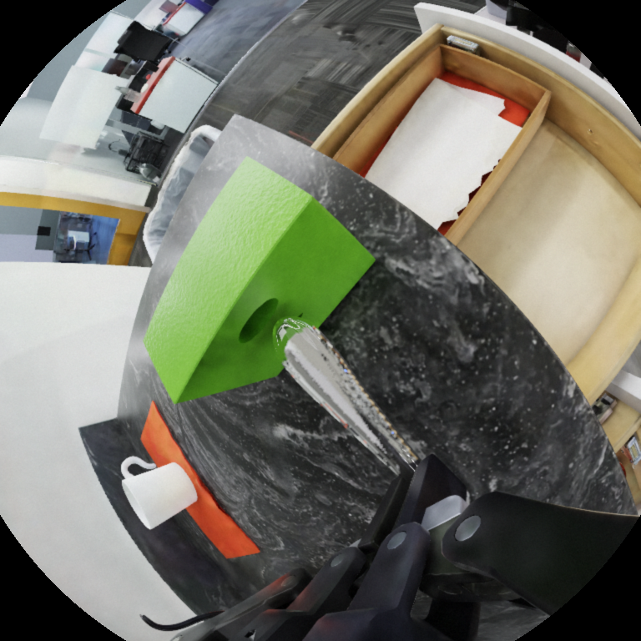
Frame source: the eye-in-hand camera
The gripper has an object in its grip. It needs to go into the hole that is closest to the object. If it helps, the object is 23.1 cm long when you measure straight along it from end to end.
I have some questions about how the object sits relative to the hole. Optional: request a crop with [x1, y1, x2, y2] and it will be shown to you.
[220, 260, 420, 460]
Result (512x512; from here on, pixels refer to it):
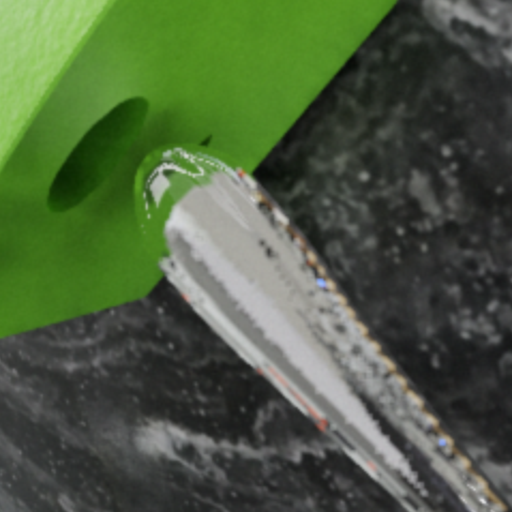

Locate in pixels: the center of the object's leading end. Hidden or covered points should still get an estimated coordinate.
(148,158)

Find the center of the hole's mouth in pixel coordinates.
(96,157)

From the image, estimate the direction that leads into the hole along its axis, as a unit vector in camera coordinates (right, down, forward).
[-0.66, -0.68, 0.32]

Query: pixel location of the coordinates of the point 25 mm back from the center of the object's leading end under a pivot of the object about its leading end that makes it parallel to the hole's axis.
(250,271)

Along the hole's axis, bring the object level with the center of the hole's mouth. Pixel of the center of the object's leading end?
(138,146)

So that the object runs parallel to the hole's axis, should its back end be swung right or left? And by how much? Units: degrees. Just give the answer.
0 degrees

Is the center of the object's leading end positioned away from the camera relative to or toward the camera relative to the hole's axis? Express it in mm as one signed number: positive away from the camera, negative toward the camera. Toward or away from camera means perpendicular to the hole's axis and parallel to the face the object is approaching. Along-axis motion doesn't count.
6.8
